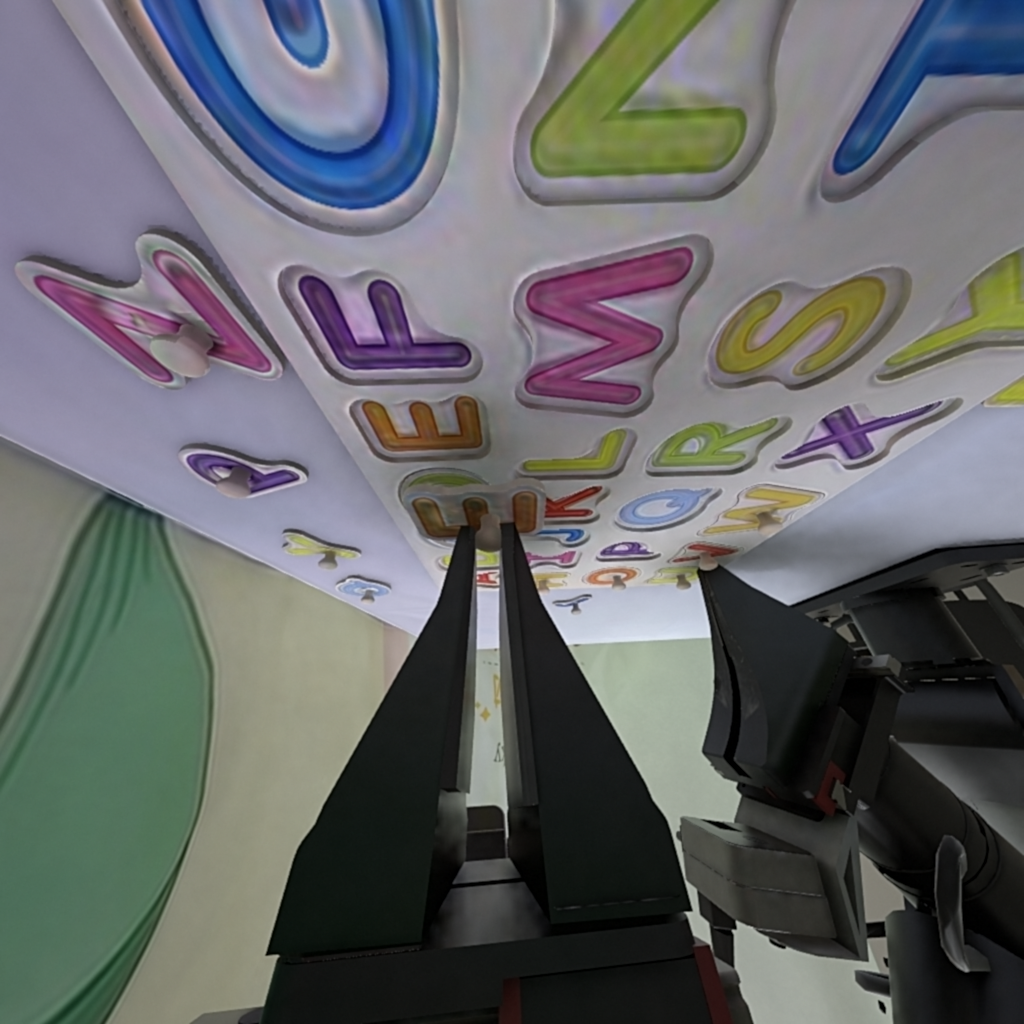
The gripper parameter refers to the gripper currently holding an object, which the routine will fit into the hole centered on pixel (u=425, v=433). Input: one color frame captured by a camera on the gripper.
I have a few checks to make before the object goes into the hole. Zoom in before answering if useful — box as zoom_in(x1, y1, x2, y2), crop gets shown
zoom_in(280, 260, 690, 670)
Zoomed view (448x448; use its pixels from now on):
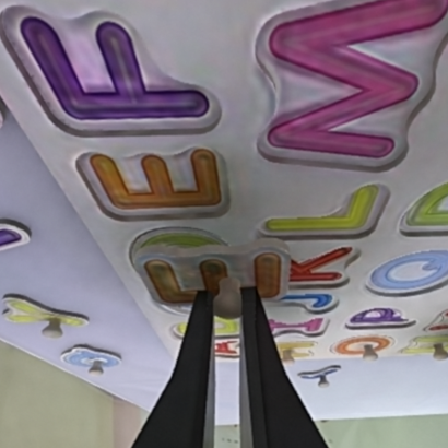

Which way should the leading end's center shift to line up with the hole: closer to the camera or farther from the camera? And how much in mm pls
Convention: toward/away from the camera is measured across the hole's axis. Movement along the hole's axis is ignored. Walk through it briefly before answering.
Leading end at (216, 272), hole at (159, 189)
Gap along the axis ≈ 27.2 mm
Pushed straight in, it lands at (218, 205)
Its miss has a component of 9.2 px farther from the camera
Scale that way ≈ 2.04 px/mm
Offset = 9.2 / 2.04 = 4.5 mm
Final answer: closer, 4.5 mm

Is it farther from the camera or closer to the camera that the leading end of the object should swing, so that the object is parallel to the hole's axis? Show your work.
If it were straight, the object would be seen about 59° from end-on
It's seen about 56° from end-on
Its back end leans 59 - 56 = 3° closer to the camera, so its leading end points farther from the camera
Final answer: closer

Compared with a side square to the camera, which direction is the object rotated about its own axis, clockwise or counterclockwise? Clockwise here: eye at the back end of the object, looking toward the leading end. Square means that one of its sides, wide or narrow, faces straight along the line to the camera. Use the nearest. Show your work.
Across its leading end, its midline runs from (144, 275) to (288, 268)
Square to the camera, that would run from (142, 269) to (287, 273)
So it's rolled about 8° counterclockwise
Final answer: counterclockwise

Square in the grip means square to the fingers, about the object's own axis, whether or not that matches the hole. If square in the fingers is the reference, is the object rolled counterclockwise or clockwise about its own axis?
counterclockwise

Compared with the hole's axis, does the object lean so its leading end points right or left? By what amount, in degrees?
0 degrees

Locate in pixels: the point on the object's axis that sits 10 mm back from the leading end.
(215, 300)

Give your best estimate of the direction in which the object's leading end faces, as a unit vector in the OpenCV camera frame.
[-0.04, -0.83, 0.55]

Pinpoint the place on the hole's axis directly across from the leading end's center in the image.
(149, 258)
